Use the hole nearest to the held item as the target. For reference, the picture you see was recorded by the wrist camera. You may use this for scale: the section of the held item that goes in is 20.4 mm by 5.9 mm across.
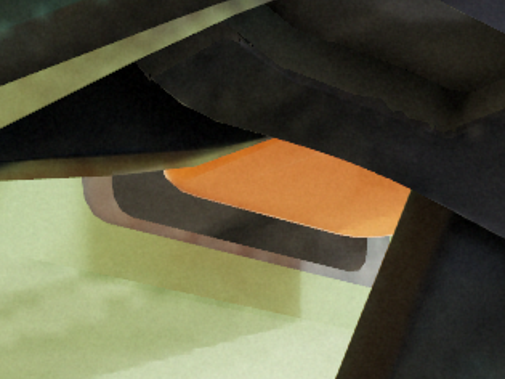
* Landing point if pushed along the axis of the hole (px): [246, 187]

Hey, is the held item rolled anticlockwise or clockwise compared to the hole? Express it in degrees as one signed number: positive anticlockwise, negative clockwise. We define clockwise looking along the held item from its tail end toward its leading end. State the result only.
-1

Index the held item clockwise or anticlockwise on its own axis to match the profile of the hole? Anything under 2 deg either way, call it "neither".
neither
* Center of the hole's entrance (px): [247, 191]
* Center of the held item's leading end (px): [262, 181]
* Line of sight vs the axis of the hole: 46 deg

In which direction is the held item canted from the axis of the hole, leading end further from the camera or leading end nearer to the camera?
Further

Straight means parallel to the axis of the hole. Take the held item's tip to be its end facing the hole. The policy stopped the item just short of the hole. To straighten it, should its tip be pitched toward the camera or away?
Its tip should be pitched toward the camera.
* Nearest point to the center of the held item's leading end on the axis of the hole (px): [263, 184]
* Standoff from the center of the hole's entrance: 2 mm
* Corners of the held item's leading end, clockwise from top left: [153, 108], [366, 171], [364, 248], [146, 192]
